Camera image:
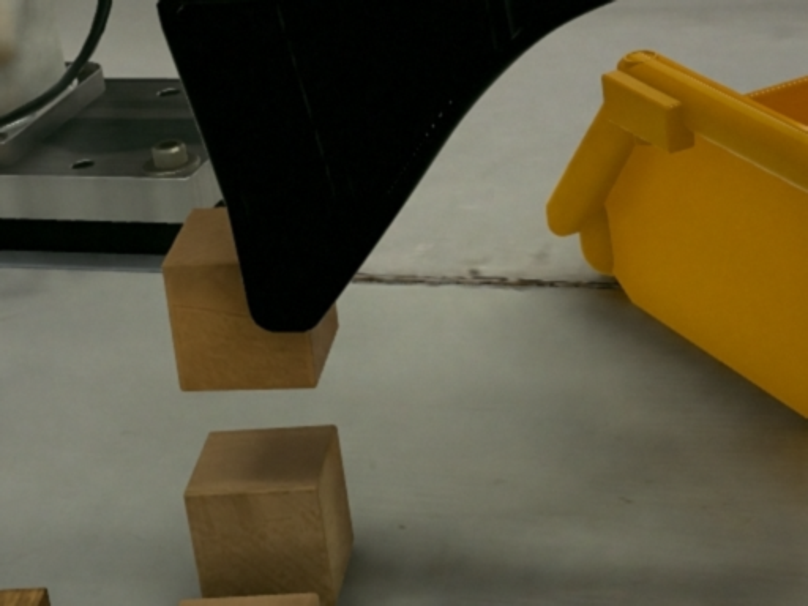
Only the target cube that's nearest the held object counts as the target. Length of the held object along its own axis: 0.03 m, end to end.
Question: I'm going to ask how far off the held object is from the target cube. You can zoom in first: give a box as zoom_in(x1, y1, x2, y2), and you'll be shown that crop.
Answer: zoom_in(120, 260, 430, 570)
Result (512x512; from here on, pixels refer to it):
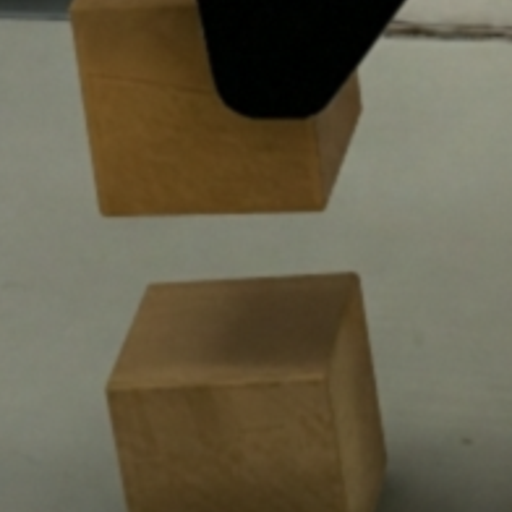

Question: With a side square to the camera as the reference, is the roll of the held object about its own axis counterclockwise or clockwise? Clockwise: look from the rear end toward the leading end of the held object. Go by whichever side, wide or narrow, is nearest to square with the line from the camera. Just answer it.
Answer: clockwise

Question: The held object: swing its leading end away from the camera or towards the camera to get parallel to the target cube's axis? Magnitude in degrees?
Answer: 1 degree towards

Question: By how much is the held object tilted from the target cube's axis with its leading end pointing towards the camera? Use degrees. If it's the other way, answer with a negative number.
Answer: -1

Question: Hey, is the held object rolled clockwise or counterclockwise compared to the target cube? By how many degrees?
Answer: 1 degree clockwise

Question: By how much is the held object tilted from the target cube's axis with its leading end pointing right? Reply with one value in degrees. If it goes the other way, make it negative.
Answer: -1

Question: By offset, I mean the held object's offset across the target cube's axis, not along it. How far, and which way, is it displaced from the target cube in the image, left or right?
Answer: 3 mm right

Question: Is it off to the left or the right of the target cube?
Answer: right
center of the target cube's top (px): (233, 326)
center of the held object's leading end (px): (233, 165)
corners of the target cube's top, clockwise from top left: (145, 280), (361, 268), (327, 374), (101, 386)
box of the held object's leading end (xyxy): [98, 112, 364, 220]
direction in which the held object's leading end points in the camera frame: [0.10, 0.90, 0.42]

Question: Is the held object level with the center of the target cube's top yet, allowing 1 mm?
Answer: no
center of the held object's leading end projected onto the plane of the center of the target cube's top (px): (259, 322)
